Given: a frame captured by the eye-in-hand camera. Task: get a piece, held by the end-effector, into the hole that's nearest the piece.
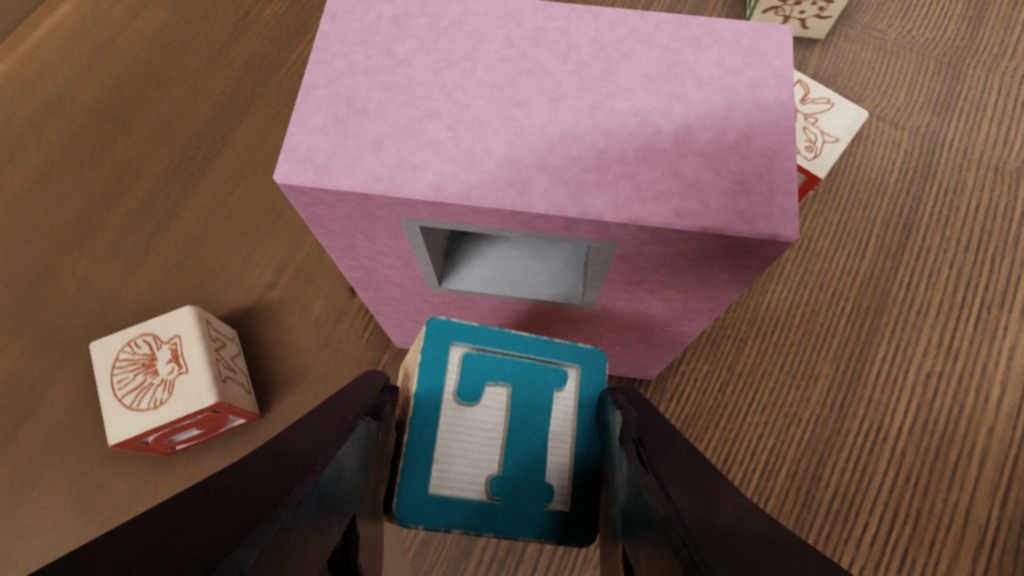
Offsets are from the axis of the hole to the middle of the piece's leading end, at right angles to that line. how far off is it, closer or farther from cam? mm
closer, 3.9 mm

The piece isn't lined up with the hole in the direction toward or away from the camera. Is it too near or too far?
Too near
